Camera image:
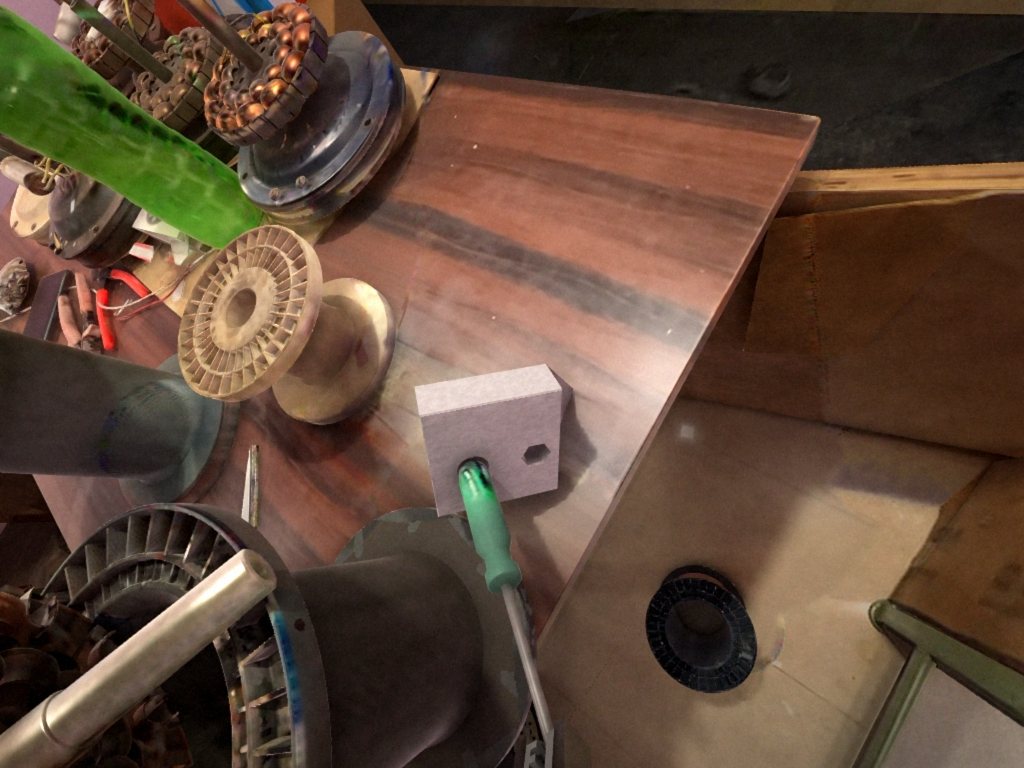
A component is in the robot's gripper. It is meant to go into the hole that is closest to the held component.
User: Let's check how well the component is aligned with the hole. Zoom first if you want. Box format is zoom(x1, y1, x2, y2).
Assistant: zoom(410, 430, 560, 580)
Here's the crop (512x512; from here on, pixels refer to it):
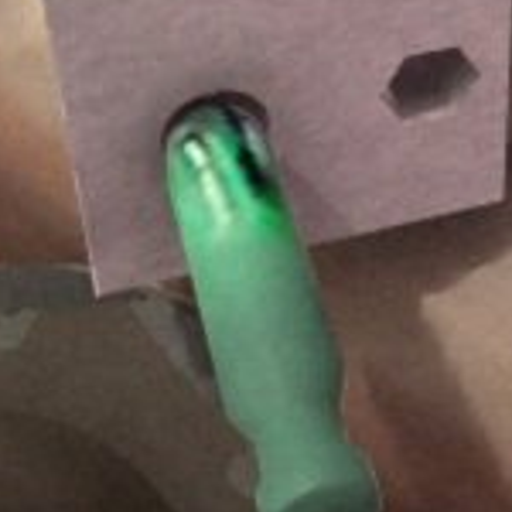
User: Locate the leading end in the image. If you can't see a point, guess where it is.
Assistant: (210, 131)
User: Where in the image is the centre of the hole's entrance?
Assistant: (216, 132)
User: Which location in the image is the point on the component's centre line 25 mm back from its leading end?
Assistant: (248, 256)
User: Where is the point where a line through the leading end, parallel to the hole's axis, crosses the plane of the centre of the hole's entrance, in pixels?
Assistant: (207, 120)
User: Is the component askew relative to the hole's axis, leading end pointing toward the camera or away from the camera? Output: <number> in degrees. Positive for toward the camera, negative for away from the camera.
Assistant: -1
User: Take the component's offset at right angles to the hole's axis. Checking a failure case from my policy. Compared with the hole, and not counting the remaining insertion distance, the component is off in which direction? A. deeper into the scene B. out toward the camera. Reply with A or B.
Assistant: B
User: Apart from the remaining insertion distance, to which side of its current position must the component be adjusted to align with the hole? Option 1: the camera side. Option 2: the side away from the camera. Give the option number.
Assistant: 2
